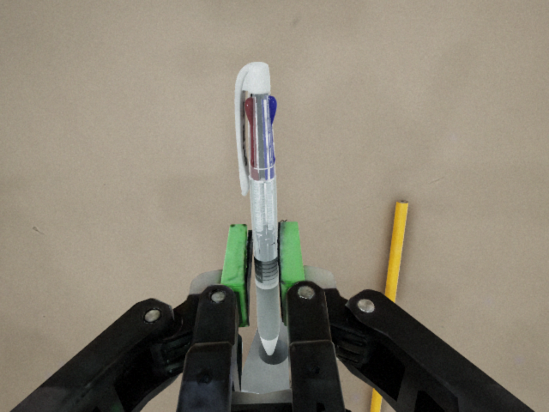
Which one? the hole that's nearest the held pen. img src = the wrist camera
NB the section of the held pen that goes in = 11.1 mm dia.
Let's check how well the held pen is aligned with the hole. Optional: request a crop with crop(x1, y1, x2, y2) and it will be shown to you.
crop(220, 280, 330, 390)
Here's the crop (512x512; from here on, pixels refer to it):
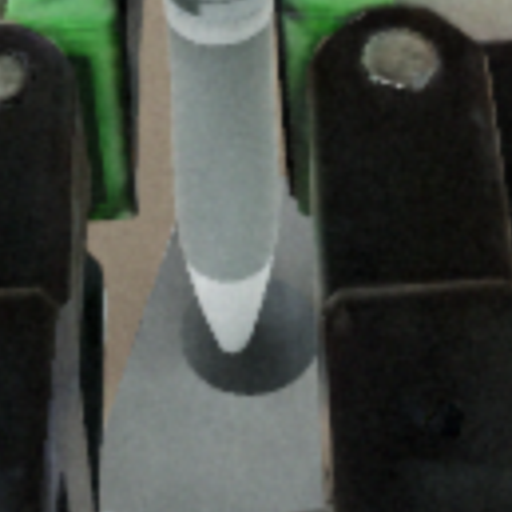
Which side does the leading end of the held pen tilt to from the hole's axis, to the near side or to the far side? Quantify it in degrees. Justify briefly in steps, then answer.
If it were straight, the held pen would be seen about 37° from end-on
It's seen about 37° from end-on
Its back end leans 37 - 37 = 0°
Final answer: 0°
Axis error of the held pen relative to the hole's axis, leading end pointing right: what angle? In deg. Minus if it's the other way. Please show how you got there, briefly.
Leading end at [232, 340]
30 mm back along its center line: [225, 153]
If it were straight, that would be at [229, 153]
The difference has a component of 4.6 px left
At about 9.64 px/mm, that's 4.6 / 9.64 = 0.5 mm
Its back end leans asin(0.5 / 30) = 1° that way, so its leading end points right
Final answer: 1
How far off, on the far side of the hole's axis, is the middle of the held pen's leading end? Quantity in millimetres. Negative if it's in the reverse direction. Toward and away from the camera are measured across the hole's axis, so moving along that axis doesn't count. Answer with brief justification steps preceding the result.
Leading end at [232, 340], hole at [249, 332]
Gap along the axis ≈ 1.0 mm
Pushed straight in, it lands at [233, 346]
Its miss has a component of 13.3 px to the near side
Scale that way ≈ 7.66 px/mm
Offset = 13.3 / 7.66 = 1.7 mm
Final answer: -1.7
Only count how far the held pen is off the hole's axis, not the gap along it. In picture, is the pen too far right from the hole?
No
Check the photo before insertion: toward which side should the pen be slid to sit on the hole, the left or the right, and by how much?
The right, 1.9 mm
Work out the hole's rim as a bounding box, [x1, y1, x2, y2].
[180, 274, 319, 395]
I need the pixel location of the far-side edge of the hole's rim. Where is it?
[248, 274]
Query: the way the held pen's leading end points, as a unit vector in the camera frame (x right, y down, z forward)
[0.02, 0.85, 0.52]
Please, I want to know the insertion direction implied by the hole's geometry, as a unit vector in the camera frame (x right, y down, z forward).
[0.00, 0.85, 0.52]
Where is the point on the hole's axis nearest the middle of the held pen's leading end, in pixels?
[249, 327]
